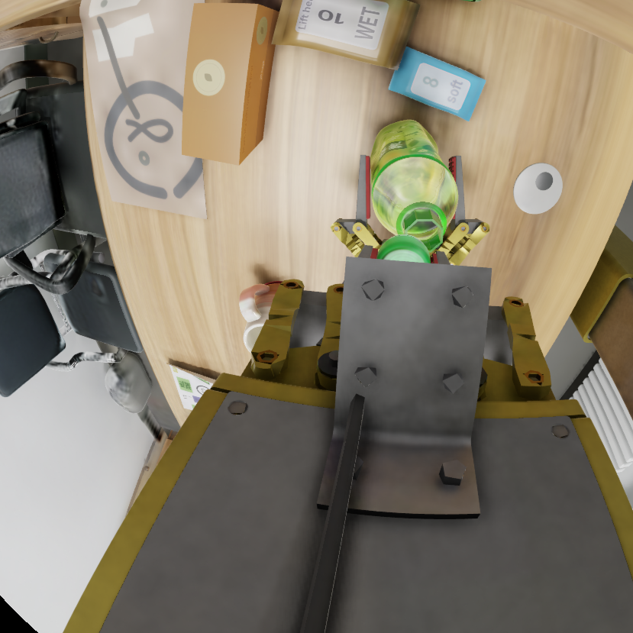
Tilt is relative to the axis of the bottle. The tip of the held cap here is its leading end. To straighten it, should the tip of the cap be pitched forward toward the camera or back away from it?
The tip should be pitched forward toward the camera.
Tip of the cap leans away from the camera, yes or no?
Yes
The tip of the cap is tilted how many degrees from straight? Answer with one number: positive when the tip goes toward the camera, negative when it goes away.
-10°
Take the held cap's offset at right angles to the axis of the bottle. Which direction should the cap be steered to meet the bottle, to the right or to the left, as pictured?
It should be steered to the right.
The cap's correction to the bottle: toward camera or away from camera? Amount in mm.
Toward camera, 4 mm.
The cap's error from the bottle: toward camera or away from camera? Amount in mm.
Away from camera, 4 mm.
